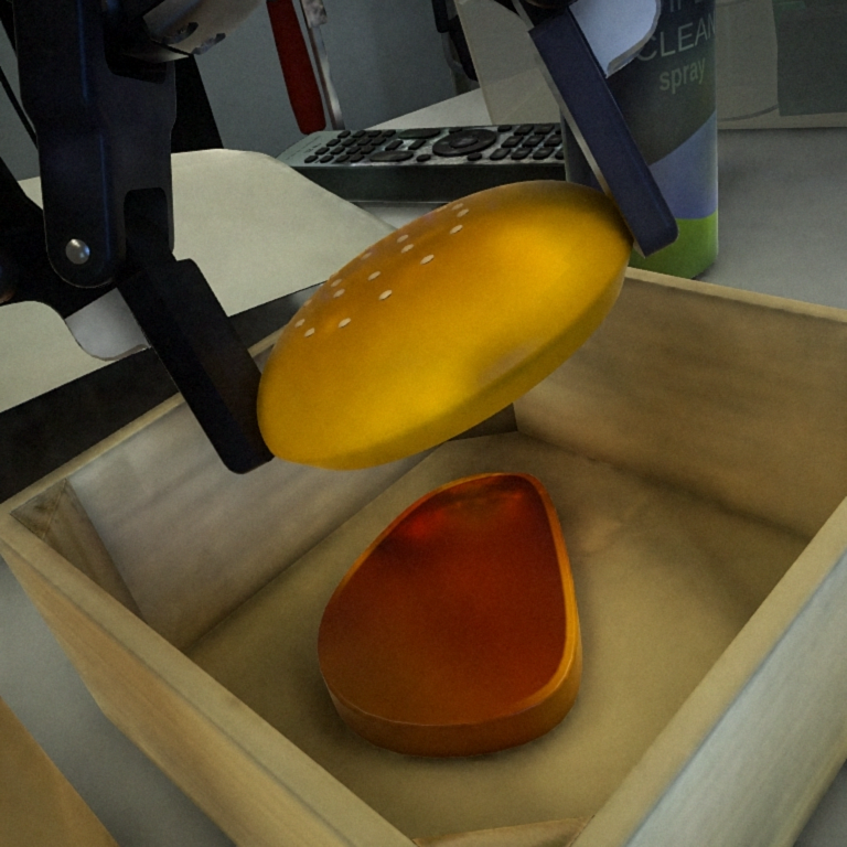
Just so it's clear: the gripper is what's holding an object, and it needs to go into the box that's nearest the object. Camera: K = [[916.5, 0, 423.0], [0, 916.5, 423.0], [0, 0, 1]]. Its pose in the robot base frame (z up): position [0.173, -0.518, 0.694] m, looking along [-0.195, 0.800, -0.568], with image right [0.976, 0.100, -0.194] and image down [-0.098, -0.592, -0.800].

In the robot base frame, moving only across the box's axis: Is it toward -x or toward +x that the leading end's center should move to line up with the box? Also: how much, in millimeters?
0.2 mm +x
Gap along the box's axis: 13.7 mm
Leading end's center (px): (449, 349)
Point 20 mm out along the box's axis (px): (441, 339)
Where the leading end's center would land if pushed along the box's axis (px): (463, 412)
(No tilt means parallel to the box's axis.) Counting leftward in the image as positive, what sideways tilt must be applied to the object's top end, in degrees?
-19°
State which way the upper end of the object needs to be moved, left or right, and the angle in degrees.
Right, 19 degrees
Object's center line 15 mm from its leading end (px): (406, 279)
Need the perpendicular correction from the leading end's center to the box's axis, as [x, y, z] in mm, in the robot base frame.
[0.2, -6.7, 0.0]
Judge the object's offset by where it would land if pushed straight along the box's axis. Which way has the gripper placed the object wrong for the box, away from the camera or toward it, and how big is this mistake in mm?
Away from the camera, 6.6 mm.
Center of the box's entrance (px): (461, 433)
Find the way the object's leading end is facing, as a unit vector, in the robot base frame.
[0.35, -0.09, -0.93]
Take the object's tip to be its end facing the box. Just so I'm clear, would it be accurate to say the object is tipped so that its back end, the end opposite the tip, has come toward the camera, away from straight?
No
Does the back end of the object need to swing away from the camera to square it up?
No
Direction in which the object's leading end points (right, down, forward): [0.51, 0.77, 0.39]
